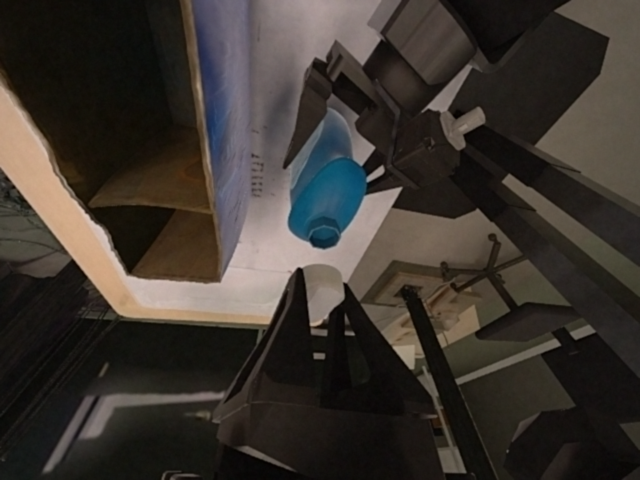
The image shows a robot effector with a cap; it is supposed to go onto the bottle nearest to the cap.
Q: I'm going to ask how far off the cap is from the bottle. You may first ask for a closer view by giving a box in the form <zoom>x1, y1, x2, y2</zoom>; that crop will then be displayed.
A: <zoom>270, 210, 420, 360</zoom>
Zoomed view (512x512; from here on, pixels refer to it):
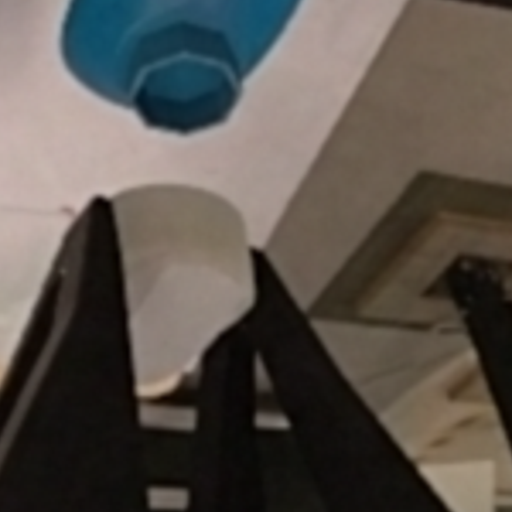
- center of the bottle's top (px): [185, 97]
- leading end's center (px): [166, 234]
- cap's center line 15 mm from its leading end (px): [166, 302]
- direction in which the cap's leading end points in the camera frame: [0.00, -0.69, 0.72]
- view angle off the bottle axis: 45 degrees
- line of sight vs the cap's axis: 54 degrees
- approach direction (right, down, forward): [-0.05, -0.70, 0.71]
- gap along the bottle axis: 3.51 cm
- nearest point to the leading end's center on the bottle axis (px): [197, 223]
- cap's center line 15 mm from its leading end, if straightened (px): [170, 302]
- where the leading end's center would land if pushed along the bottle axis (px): [158, 107]

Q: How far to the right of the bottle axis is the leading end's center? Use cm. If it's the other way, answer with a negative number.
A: -0.63

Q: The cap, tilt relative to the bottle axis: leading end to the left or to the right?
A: right

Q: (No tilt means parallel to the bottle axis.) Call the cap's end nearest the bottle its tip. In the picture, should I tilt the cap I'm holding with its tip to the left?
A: Yes

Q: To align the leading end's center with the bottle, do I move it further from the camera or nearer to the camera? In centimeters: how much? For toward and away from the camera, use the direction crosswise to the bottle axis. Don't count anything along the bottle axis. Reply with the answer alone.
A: 0.27 cm nearer
